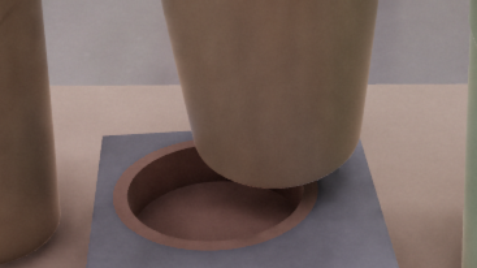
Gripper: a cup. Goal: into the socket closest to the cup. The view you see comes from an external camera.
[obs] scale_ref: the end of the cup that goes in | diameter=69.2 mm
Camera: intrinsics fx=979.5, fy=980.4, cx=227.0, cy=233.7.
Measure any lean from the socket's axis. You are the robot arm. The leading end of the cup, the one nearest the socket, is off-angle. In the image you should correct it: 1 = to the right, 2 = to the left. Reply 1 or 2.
2
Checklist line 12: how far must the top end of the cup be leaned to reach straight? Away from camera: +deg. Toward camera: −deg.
12°
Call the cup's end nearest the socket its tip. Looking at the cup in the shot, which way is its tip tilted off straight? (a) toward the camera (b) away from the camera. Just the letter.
b
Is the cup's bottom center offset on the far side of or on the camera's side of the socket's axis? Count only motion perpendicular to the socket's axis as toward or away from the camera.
Far side
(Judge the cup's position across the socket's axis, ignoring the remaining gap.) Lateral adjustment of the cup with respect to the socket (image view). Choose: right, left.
Left
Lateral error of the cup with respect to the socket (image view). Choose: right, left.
Right
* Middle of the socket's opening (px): (215, 189)
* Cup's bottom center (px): (276, 131)
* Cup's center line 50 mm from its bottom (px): (271, 28)
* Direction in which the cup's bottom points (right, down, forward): [0.07, 0.67, 0.74]
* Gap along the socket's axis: 19.9 mm
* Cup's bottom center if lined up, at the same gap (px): (212, 146)
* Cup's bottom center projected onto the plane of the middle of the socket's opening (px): (277, 173)
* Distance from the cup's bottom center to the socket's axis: 27.3 mm
